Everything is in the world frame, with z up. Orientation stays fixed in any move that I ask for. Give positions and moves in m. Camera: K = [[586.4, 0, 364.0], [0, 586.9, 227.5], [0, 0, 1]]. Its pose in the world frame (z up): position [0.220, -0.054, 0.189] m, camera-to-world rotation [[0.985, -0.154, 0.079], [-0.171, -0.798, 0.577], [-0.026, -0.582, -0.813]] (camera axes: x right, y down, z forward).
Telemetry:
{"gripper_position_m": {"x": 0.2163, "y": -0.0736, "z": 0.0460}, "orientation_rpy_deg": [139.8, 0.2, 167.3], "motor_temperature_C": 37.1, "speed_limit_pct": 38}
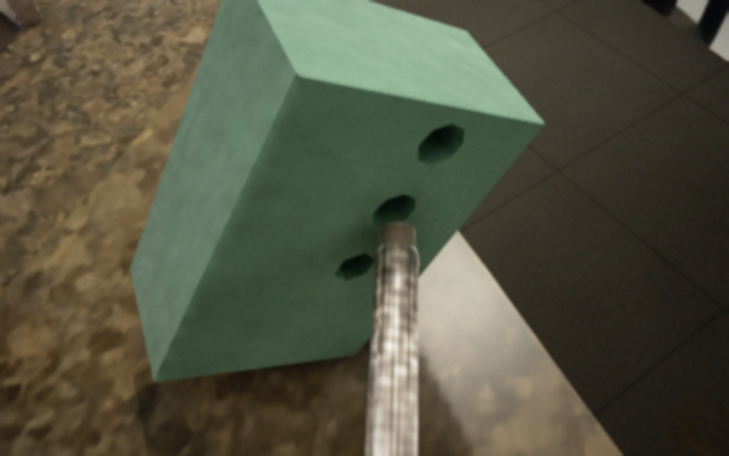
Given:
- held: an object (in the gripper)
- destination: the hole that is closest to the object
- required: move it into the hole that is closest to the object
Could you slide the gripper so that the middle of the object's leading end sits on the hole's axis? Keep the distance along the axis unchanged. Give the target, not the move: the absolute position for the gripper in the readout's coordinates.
{"x": 0.2167, "y": -0.0735, "z": 0.0478}
